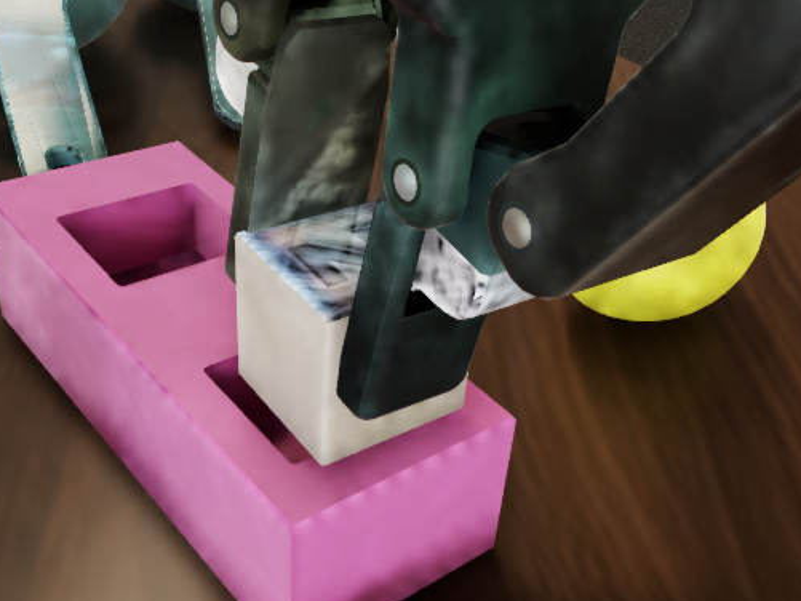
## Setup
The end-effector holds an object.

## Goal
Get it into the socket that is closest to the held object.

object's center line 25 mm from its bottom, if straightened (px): (357, 267)
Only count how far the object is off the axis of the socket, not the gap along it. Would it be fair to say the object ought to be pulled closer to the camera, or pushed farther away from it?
pushed
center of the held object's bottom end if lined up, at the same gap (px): (322, 379)
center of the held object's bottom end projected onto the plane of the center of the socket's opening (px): (351, 395)
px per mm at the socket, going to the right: 5.9
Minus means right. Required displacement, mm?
4.9 mm
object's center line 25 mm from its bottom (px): (359, 267)
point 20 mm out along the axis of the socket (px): (325, 286)
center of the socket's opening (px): (322, 383)
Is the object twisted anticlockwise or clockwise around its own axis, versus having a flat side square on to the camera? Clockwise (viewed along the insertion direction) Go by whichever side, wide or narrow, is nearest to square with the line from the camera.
anticlockwise
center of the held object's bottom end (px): (351, 391)
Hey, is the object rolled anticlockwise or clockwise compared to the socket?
clockwise
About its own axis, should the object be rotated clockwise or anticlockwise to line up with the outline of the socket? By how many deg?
anticlockwise, 2.1 degrees
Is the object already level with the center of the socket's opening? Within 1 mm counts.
yes
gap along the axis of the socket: 0.8 mm
